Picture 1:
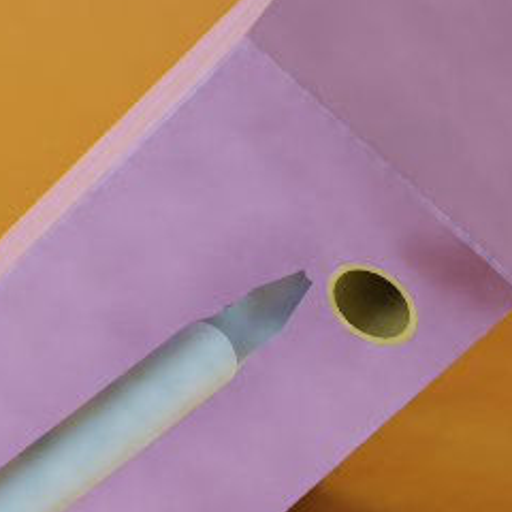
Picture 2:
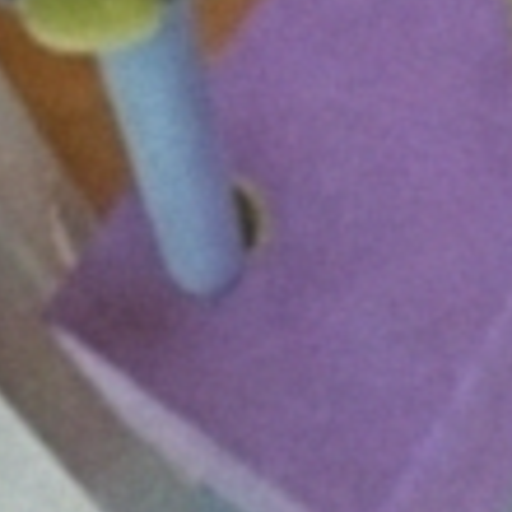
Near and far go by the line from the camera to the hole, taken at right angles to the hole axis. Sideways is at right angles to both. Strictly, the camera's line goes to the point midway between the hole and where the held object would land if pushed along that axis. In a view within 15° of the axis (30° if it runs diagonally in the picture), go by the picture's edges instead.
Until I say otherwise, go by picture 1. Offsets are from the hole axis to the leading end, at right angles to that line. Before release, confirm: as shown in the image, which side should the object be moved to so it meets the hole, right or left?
Right

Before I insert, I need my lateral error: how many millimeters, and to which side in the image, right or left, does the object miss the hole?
5.6 mm, left

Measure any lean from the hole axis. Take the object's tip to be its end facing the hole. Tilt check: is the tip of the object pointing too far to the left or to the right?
right

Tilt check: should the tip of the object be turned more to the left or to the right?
left

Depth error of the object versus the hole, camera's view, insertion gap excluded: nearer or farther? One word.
nearer
